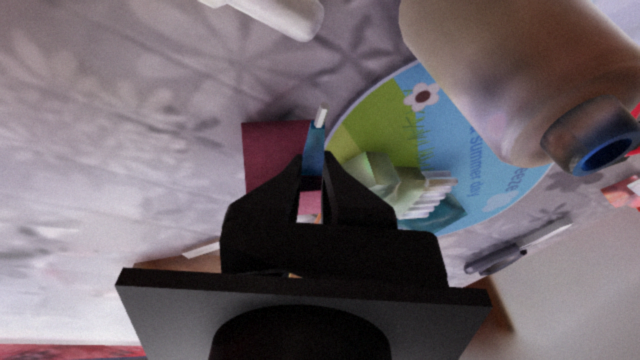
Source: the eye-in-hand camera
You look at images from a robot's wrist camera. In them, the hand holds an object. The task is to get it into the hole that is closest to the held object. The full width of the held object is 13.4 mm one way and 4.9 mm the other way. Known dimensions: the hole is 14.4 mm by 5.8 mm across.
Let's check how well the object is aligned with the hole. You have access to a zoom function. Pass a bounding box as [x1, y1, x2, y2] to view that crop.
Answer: [270, 90, 370, 190]
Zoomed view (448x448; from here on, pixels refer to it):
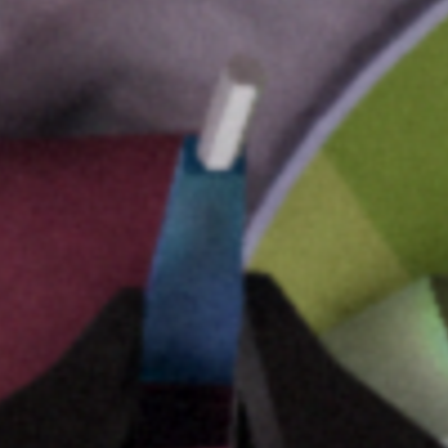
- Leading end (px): [185, 369]
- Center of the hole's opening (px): [162, 369]
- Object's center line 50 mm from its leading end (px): [229, 86]
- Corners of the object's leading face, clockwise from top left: [131, 348], [241, 357], [239, 391], [128, 381]
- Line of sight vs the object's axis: 34°
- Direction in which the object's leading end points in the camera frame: [-0.10, 0.53, 0.84]
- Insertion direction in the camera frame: [-0.10, 0.61, 0.79]
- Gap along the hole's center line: 0.8 mm
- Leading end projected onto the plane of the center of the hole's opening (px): [184, 374]

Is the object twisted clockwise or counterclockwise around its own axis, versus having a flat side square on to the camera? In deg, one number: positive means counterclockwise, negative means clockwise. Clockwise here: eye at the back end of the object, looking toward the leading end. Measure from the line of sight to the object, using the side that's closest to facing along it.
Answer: 5

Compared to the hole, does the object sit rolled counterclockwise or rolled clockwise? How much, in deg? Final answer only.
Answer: Clockwise, 11°

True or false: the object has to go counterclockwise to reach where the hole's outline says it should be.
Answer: True.

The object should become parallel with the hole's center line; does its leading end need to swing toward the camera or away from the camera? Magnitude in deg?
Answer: Toward, 5°

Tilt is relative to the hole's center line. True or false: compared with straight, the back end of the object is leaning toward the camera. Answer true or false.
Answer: true
